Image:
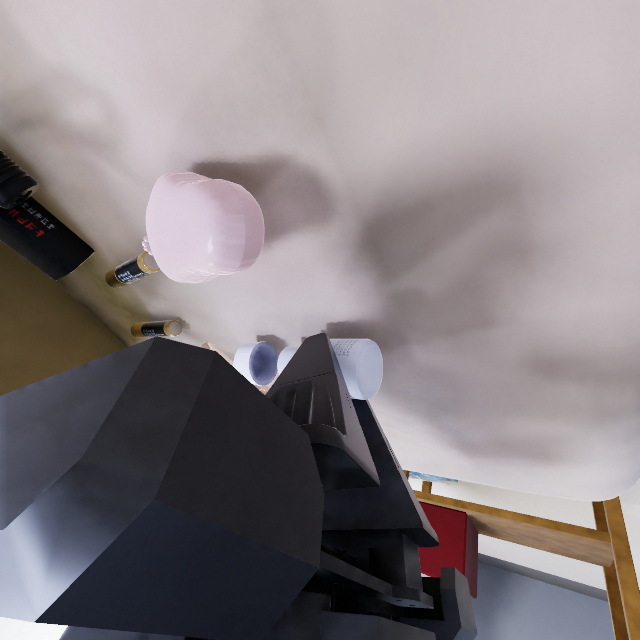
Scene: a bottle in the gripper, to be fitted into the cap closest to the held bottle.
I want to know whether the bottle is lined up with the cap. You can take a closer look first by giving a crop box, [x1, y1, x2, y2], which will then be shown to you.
[210, 280, 440, 510]
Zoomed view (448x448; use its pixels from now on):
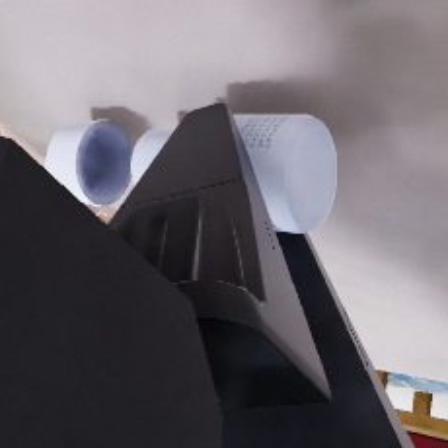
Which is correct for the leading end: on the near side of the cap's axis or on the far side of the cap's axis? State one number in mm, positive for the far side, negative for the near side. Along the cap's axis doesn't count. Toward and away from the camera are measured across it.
0
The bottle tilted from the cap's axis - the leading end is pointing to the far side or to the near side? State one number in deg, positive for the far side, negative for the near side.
4
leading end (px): (155, 163)
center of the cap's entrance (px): (106, 162)
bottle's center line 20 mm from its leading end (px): (214, 167)
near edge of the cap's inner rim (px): (80, 161)
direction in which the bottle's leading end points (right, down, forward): [-0.80, 0.03, 0.59]
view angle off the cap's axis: 48°
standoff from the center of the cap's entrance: 18 mm
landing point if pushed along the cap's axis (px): (106, 162)
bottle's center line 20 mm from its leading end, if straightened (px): (217, 164)
